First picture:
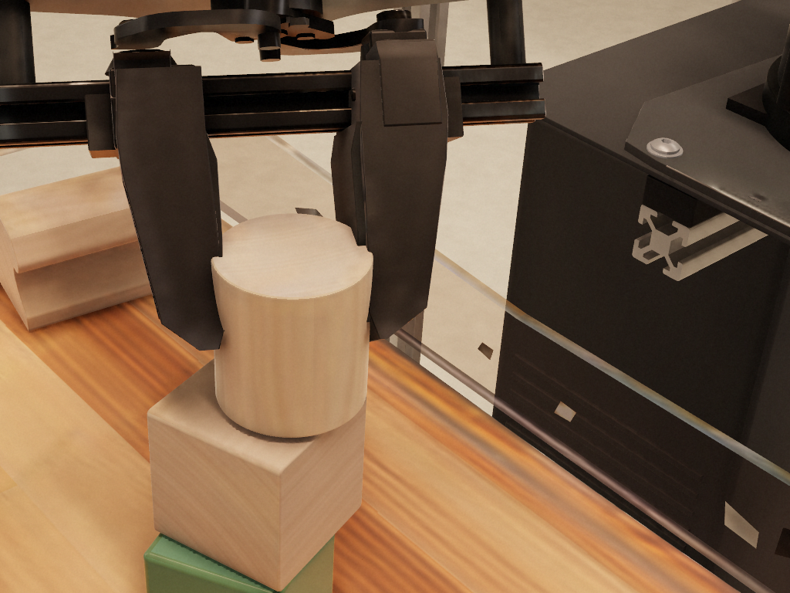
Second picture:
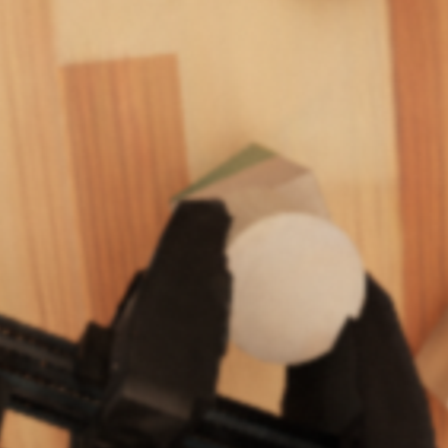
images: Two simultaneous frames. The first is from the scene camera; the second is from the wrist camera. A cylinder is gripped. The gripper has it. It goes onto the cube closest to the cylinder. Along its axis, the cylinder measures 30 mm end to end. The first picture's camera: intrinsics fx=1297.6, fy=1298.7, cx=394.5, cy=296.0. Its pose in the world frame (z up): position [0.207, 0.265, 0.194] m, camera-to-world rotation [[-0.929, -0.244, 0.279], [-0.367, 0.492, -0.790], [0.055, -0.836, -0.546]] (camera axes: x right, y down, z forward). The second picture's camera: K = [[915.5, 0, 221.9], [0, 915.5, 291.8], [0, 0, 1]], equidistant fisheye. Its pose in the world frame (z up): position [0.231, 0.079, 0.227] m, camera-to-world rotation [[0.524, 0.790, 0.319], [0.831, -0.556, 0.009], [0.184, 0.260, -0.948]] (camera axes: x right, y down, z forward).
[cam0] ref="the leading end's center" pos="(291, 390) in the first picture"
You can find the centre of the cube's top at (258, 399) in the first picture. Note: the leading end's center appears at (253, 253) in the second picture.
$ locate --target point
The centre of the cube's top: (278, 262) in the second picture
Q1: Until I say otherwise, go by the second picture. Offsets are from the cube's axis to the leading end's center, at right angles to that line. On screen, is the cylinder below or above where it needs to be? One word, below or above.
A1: above

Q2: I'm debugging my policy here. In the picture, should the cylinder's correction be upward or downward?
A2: Downward

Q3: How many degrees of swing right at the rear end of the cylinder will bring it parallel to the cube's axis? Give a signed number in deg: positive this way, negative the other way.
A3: -0.6
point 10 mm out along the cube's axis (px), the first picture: (258, 355)
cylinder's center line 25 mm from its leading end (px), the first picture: (292, 277)
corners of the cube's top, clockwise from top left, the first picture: (144, 410), (240, 335), (369, 388), (280, 472)
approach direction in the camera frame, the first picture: [-0.06, 0.84, 0.55]
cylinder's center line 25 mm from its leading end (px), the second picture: (284, 283)
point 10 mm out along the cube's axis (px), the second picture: (290, 273)
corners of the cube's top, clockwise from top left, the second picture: (187, 227), (314, 169), (362, 294), (242, 351)
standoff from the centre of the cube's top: 1.2 mm
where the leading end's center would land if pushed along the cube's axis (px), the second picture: (252, 252)
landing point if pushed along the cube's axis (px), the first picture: (291, 395)
